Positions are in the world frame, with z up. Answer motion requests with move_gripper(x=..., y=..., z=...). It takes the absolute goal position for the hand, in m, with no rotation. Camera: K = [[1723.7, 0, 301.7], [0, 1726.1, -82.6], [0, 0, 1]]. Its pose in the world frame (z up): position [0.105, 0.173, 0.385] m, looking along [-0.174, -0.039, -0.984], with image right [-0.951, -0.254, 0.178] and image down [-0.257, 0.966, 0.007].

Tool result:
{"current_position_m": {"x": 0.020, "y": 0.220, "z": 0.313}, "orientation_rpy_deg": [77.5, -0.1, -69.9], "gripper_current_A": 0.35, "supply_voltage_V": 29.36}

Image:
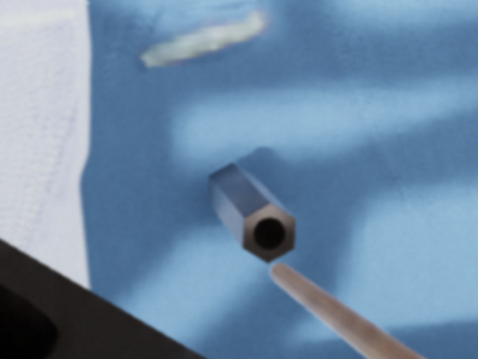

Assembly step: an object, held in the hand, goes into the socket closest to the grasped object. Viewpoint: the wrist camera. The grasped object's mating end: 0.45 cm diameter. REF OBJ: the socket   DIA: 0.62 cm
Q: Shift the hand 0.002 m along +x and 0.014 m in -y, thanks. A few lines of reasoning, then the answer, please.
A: Now at {"x": 0.020, "y": 0.220, "z": 0.313}
Move by {"x": 0.002, "y": -0.014, "z": 0.000}
x: 0.020 + 0.002 = 0.022
y: 0.220 - 0.014 = 0.206
z: 0.313 + 0.000 = 0.313
Final answer: move_gripper(x=0.022, y=0.206, z=0.313)
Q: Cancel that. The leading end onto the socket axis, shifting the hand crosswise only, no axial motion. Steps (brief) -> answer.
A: Now at {"x": 0.020, "y": 0.220, "z": 0.313}
Move by {"x": 0.000, "y": -0.004, "z": 0.000}
x: 0.020 + 0.000 = 0.020
y: 0.220 - 0.004 = 0.216
z: 0.313 + 0.000 = 0.313
Final answer: move_gripper(x=0.020, y=0.216, z=0.313)
